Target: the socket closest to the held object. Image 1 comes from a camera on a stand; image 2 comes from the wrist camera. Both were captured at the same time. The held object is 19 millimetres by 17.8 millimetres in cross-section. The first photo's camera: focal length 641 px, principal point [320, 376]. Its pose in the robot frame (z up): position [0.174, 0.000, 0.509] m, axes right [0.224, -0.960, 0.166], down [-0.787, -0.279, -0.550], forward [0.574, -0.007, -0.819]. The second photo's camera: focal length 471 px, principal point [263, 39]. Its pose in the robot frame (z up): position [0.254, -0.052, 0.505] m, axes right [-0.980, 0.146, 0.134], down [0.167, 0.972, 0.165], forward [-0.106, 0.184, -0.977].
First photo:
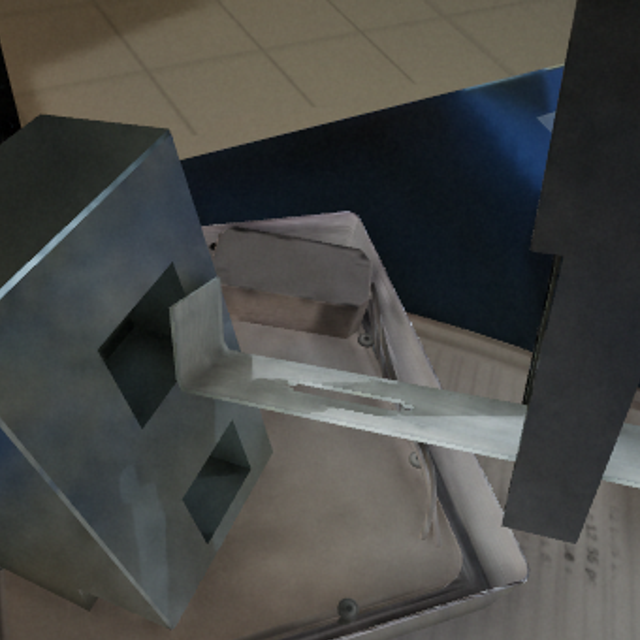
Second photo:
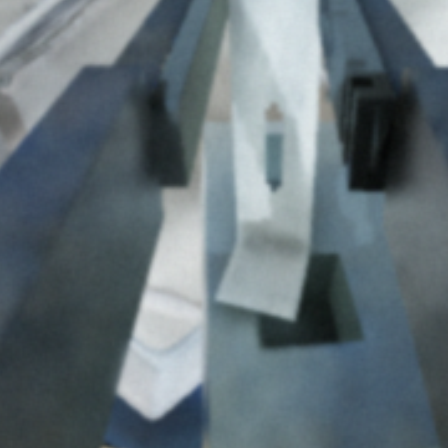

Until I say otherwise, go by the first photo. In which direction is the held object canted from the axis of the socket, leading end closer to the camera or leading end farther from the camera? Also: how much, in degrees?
closer, 4 degrees
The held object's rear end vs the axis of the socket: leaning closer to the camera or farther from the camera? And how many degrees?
farther, 4 degrees
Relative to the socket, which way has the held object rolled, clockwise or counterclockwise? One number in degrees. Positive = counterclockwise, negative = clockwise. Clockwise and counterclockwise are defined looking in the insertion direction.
-22
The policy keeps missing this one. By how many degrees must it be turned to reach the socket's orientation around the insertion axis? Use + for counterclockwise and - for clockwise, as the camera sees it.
22°
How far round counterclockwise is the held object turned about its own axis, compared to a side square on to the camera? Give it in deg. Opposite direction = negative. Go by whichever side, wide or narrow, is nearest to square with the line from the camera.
28
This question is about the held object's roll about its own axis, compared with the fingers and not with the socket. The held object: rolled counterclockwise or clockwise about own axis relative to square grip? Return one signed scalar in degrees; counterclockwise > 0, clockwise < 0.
-14
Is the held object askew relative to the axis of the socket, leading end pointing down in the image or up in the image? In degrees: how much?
down, 3 degrees
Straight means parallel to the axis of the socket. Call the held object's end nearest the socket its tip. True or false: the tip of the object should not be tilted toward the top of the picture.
False
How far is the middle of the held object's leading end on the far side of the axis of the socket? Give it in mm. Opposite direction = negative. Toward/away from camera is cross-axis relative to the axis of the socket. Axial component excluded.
8.7
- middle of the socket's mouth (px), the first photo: [157, 346]
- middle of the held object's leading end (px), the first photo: [197, 331]
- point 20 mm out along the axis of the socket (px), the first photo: [246, 370]
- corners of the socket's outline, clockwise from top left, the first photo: [172, 261], [203, 344], [142, 429], [97, 350]
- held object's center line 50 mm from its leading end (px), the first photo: [439, 374]
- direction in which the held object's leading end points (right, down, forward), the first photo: [-0.94, -0.18, 0.29]
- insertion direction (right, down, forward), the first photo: [-0.91, -0.23, 0.35]
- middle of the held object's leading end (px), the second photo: [264, 276]
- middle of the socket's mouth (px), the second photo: [303, 296]
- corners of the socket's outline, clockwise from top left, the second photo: [249, 257], [338, 253], [365, 340], [258, 349]
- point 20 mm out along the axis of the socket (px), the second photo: [313, 239]
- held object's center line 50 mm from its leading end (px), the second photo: [263, 107]
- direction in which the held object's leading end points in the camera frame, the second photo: [0.01, 0.89, 0.45]
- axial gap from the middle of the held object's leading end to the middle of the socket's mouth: 2.6 mm
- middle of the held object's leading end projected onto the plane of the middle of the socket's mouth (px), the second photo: [263, 283]
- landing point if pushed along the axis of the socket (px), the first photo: [187, 329]
